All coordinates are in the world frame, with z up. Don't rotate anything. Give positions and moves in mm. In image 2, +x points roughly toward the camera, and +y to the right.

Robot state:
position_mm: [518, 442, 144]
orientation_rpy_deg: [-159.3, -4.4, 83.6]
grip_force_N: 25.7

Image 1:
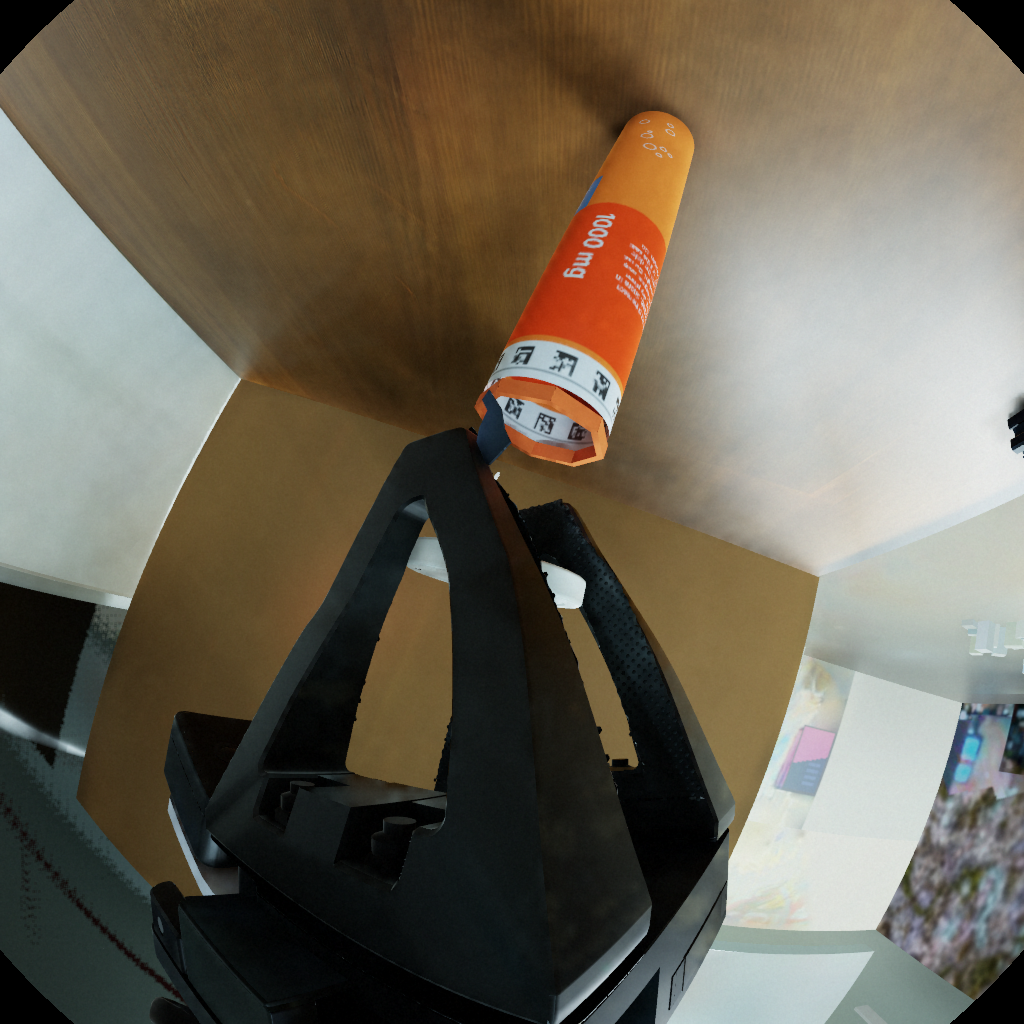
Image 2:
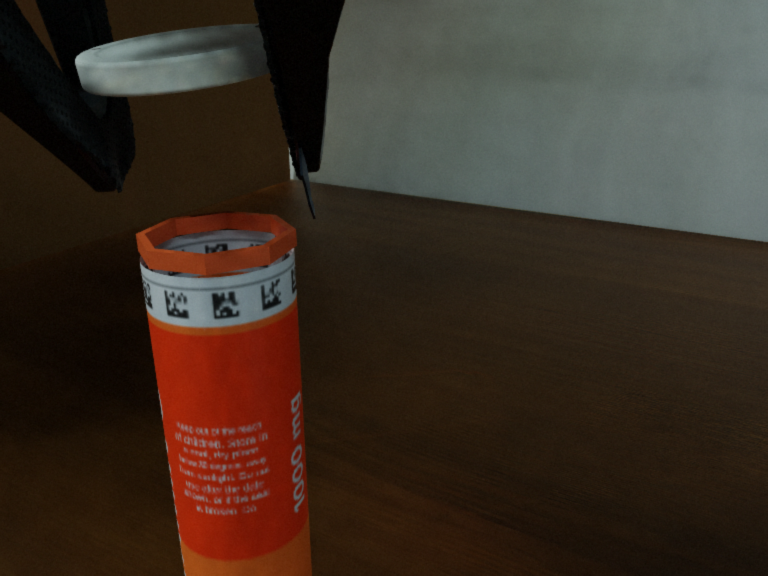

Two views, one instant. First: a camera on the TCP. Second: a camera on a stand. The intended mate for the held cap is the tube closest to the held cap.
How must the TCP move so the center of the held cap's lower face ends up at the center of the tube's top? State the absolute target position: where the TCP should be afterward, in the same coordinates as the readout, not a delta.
[517, 444, 116]
